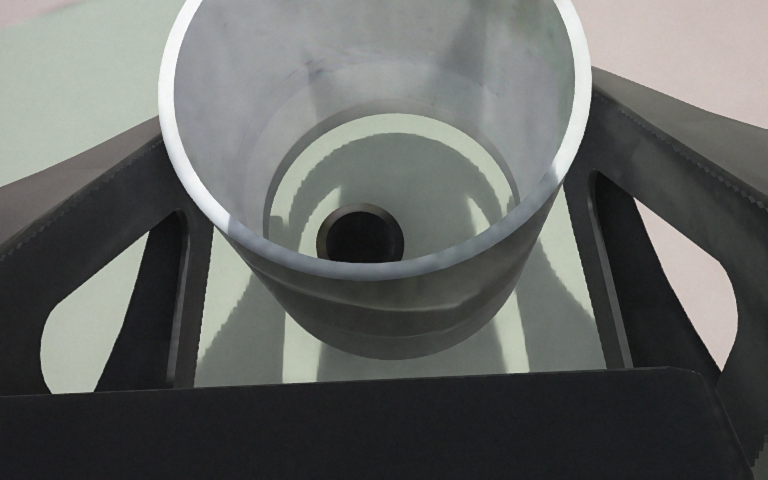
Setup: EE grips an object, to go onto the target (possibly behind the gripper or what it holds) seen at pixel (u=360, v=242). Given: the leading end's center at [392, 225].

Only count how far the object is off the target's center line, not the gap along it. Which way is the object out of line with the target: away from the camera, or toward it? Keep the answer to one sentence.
It is out of line away from the camera.

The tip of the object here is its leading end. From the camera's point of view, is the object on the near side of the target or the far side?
The far side.

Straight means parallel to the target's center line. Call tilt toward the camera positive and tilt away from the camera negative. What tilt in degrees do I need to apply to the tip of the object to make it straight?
+1.5°

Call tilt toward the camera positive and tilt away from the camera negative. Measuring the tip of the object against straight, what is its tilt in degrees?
-1.5°

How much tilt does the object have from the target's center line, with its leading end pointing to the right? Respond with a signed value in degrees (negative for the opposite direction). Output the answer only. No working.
5.6

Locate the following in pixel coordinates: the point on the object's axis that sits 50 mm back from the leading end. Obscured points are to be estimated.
[375, 102]

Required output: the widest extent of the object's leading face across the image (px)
269 px

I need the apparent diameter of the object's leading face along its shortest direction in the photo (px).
253 px

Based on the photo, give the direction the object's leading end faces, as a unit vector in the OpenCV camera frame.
[0.06, 0.31, 0.95]

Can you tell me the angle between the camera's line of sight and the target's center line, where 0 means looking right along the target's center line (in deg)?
19.1°

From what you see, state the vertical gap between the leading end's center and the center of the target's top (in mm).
3.4 mm

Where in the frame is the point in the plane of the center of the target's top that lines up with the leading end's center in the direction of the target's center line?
[391, 231]

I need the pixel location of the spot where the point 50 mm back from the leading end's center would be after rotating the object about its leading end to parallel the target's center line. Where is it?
[412, 96]
